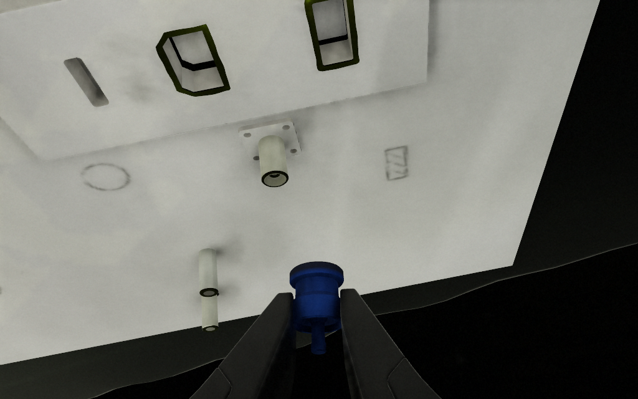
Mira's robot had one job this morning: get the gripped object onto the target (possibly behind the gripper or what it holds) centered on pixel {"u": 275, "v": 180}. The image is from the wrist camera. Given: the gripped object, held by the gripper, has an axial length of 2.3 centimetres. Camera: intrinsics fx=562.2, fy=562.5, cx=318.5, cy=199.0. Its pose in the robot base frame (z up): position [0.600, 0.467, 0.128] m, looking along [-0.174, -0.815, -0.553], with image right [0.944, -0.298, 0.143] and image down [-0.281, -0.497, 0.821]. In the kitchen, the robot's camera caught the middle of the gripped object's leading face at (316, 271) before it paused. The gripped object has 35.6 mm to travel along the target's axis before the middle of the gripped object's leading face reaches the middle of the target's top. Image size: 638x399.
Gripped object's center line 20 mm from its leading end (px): (318, 343)
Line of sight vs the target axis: 53.8°
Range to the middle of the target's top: 17.8 cm
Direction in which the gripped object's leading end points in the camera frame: [-0.02, -0.84, 0.54]
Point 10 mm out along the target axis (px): (278, 206)
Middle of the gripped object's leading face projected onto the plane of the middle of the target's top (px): (300, 169)
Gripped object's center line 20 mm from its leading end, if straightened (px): (327, 341)

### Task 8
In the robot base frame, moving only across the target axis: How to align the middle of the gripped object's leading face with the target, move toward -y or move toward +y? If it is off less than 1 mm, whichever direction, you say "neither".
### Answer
-y

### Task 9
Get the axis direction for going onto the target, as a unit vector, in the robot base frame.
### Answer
[0.00, 0.00, -1.00]

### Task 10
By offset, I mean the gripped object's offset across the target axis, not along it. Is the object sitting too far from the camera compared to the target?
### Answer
No

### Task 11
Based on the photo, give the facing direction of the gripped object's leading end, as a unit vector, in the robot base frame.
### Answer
[0.12, -0.01, -0.99]

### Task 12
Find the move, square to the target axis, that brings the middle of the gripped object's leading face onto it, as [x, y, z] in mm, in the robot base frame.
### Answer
[-8.9, -1.4, 0.0]

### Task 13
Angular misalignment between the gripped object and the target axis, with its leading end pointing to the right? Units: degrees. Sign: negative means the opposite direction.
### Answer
6.9

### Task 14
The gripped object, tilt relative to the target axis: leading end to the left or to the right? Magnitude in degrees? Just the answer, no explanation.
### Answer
Right, 6.9°
